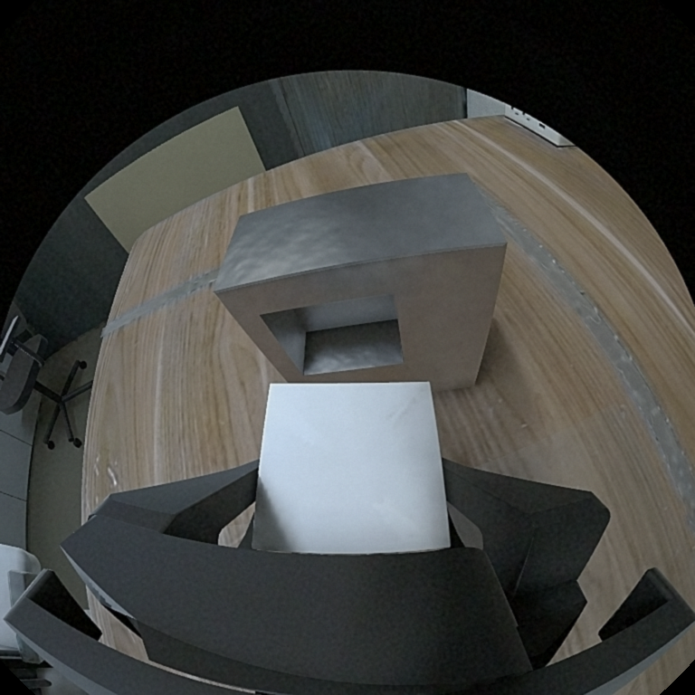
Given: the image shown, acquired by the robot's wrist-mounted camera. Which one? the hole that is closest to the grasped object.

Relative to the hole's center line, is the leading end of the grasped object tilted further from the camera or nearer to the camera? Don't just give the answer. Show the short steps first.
If it were straight, the grasped object would be seen about 70° from end-on
It's seen about 64° from end-on
Its tail end leans 70 - 64 = 6° nearer to the camera, so its leading end points further from the camera
Answer: further
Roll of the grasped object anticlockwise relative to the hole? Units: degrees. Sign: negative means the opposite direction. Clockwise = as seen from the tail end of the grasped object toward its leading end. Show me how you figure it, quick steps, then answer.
Across its leading end, its midline runs from (284, 417) to (416, 416)
Matched to the hole, that would run from (287, 423) to (417, 410)
So it's rolled about 12° clockwise
Answer: -12
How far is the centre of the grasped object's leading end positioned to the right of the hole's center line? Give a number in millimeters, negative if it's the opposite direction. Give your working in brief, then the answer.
Leading end at (350, 418), hole at (339, 341)
Gap along the axis ≈ 37.6 mm
Pushed straight in, it lands at (348, 338)
Its miss has a component of 9.2 px to the right
Scale that way ≈ 2.21 px/mm
Offset = 9.2 / 2.21 = 4.2 mm
Answer: 4.2
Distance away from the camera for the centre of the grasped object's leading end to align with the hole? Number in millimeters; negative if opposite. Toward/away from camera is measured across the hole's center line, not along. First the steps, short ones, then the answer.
Leading end at (350, 418), hole at (339, 341)
Gap along the axis ≈ 37.6 mm
Pushed straight in, it lands at (348, 338)
Its miss has a component of 2.8 px nearer to the camera
Scale that way ≈ 1.23 px/mm
Offset = 2.8 / 1.23 = 2.3 mm
Answer: 2.3
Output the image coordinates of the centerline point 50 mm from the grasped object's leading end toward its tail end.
(351, 547)
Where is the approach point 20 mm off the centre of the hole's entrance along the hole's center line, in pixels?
(339, 380)
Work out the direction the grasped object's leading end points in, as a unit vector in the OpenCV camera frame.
[0.00, -0.79, 0.62]
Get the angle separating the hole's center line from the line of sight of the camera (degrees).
56°
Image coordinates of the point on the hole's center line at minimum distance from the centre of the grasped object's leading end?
(339, 420)
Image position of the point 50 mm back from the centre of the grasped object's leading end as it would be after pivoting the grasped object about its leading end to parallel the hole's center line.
(352, 547)
